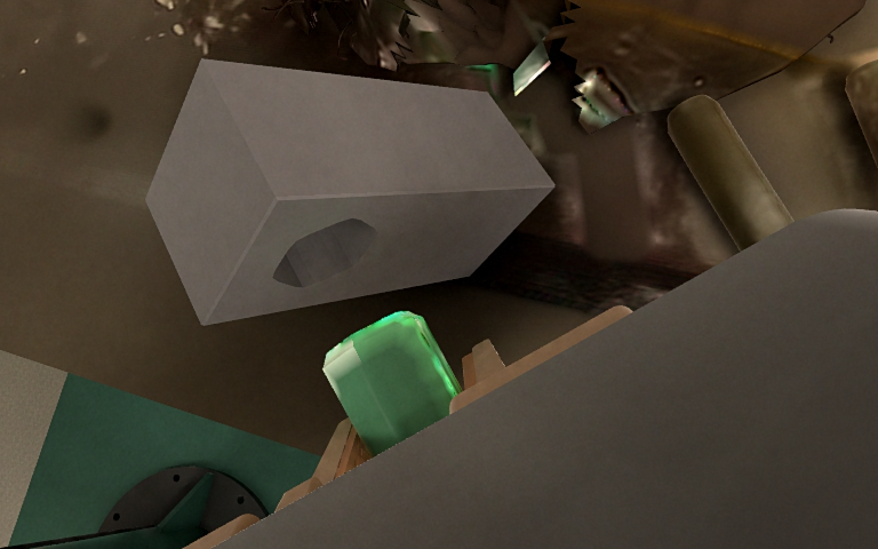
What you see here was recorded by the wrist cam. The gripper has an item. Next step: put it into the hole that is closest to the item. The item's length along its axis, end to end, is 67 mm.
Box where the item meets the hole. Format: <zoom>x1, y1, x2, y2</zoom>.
<zoom>190, 160, 520, 490</zoom>
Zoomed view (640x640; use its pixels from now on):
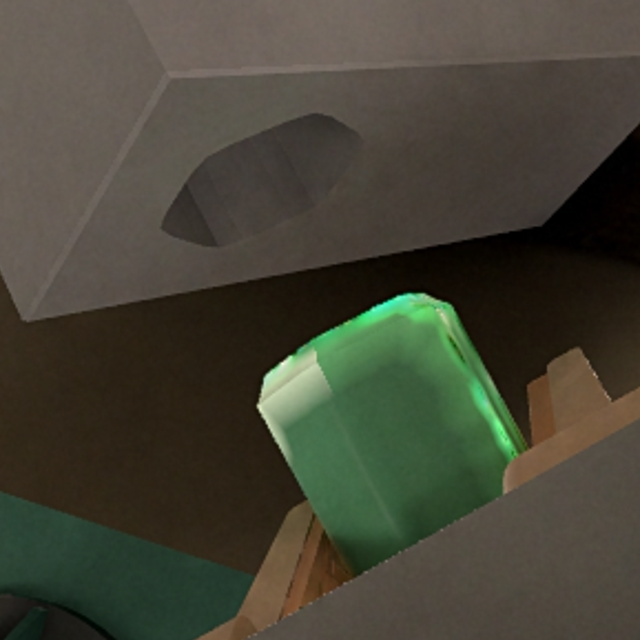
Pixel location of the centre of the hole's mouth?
[265, 183]
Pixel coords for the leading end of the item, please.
[343, 327]
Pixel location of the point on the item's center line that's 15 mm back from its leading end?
[406, 446]
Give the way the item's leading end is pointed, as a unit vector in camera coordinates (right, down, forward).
[-0.48, -0.86, 0.15]
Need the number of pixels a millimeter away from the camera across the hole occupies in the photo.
3.9
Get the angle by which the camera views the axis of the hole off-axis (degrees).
63.9
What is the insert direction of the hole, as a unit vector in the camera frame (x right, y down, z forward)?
[-0.49, -0.80, 0.34]
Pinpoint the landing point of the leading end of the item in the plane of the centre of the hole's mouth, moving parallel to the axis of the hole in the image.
[272, 197]
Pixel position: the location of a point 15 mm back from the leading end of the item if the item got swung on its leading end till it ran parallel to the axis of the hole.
[405, 442]
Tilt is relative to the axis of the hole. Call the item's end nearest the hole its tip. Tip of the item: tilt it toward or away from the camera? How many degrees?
Away, 11.2°
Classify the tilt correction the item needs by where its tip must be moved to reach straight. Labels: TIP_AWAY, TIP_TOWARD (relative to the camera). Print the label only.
TIP_AWAY
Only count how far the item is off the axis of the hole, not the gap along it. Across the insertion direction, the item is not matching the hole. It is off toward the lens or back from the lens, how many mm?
Back from the lens, 4.2 mm.
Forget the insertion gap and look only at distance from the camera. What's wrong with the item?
Too far from the camera.
